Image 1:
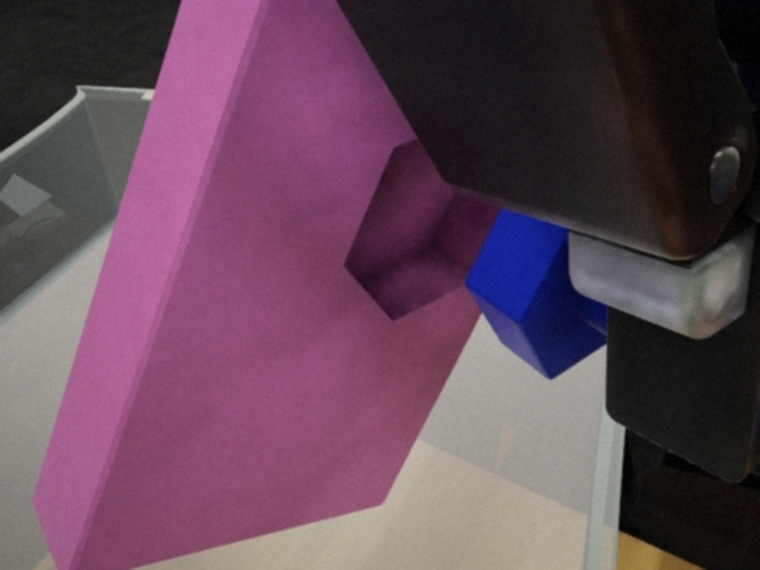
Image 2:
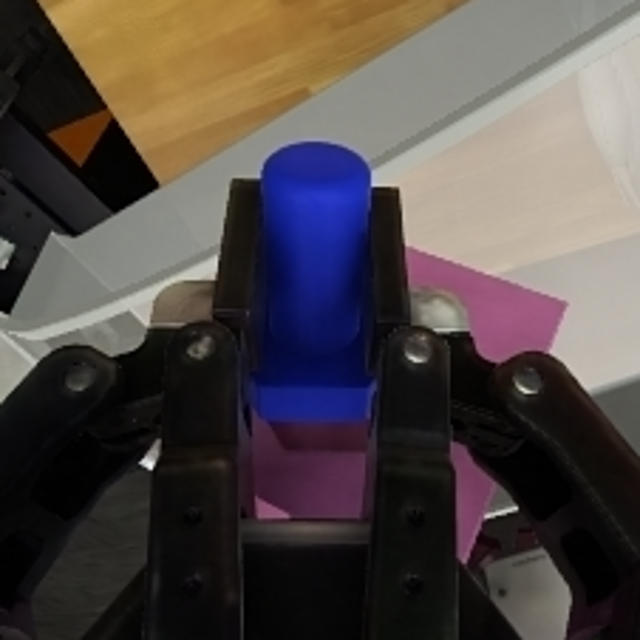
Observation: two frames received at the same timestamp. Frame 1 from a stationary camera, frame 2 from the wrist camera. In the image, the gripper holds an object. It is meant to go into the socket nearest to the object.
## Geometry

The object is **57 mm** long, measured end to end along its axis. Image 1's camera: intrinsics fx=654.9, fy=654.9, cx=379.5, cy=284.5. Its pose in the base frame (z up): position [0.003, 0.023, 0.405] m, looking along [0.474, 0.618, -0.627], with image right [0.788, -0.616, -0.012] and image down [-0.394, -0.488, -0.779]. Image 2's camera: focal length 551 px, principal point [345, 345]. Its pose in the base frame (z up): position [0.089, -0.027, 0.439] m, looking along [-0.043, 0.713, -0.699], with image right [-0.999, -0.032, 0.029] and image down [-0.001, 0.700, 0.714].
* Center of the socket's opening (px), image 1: [439, 222]
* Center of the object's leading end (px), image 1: [562, 231]
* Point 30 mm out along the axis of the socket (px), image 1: [542, 291]
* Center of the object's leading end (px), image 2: [313, 358]
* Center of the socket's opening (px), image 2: [328, 393]
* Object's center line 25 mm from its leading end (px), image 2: [315, 286]
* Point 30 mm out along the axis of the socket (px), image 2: [332, 326]
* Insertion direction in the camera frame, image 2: [-0.05, 0.70, 0.71]
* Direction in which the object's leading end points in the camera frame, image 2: [-0.05, 0.71, 0.71]
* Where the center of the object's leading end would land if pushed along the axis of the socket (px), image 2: [312, 420]
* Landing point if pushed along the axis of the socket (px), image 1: [460, 172]
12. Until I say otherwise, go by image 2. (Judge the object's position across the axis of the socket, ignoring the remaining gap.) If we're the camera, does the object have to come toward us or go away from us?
away from us
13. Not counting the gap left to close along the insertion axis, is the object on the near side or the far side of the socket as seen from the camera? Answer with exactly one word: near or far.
near
